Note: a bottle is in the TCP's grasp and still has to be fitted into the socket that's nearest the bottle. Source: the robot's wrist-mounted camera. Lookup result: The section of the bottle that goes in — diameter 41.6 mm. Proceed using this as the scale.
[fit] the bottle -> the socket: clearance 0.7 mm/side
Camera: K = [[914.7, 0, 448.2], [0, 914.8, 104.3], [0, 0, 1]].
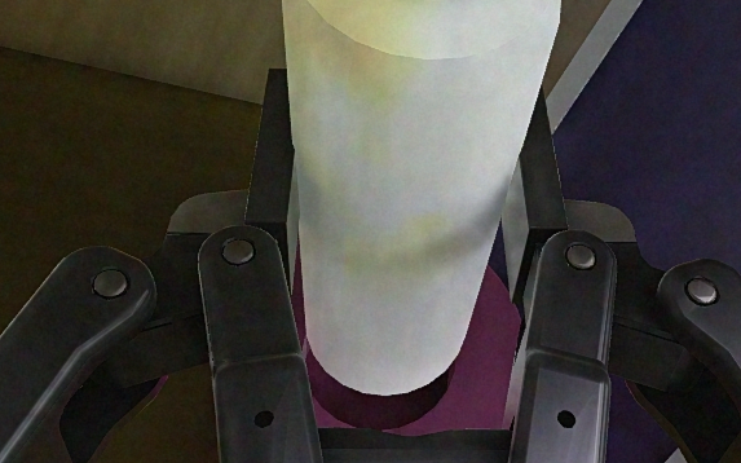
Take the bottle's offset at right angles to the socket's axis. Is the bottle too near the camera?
No

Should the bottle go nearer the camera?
Yes

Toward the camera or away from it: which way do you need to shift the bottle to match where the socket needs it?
Toward
